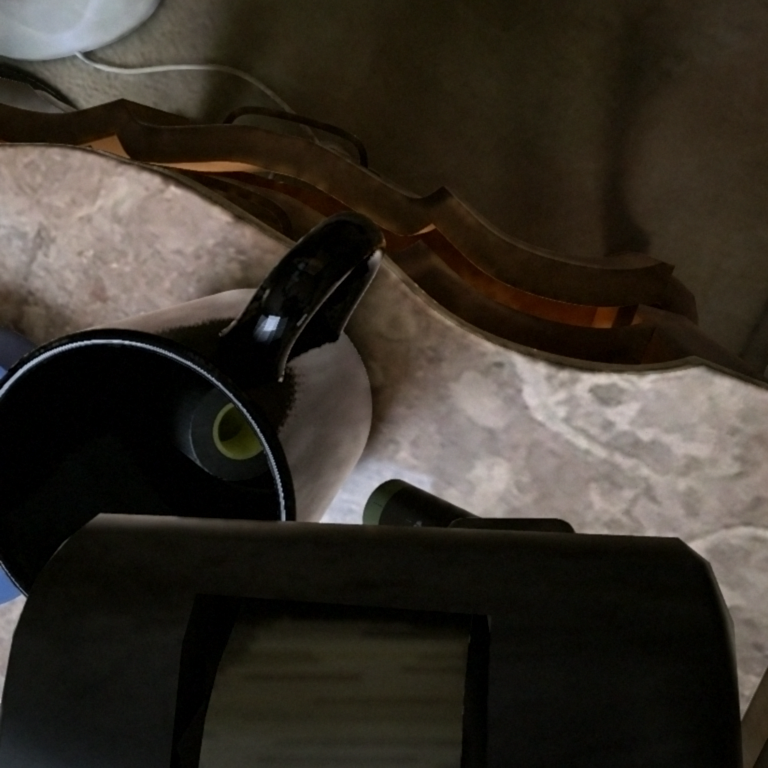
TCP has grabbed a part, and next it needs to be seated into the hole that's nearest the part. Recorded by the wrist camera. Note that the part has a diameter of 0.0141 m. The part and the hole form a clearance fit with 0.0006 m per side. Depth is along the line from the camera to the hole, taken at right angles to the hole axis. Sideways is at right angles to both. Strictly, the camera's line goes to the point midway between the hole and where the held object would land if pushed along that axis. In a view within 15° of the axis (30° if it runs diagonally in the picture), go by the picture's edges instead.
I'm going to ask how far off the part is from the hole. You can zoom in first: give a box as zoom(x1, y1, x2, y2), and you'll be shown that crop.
zoom(140, 310, 410, 580)
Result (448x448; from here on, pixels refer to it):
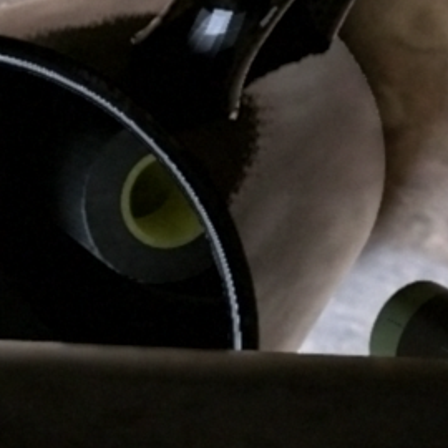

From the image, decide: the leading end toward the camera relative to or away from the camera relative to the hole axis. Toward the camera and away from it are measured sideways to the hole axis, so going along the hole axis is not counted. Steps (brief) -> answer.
Leading end at [403, 328], hole at [170, 198]
Gap along the axis ≈ 74.5 mm
Pushed straight in, it lands at [187, 206]
Its miss has a component of 18.5 px away from the camera
Scale that way ≈ 5.12 px/mm
Offset = 18.5 / 5.12 = 3.6 mm
So: Away

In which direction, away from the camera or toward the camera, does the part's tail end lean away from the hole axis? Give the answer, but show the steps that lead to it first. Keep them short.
If it were straight, the part would be seen about 37° from end-on
It's seen about 47° from end-on
Its tail end leans 47 - 37 = 10° away from the camera, so its leading end points toward the camera
So: Away
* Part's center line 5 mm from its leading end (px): [429, 342]
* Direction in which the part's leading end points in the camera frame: [-0.65, -0.22, 0.73]
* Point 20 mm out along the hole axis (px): [215, 222]
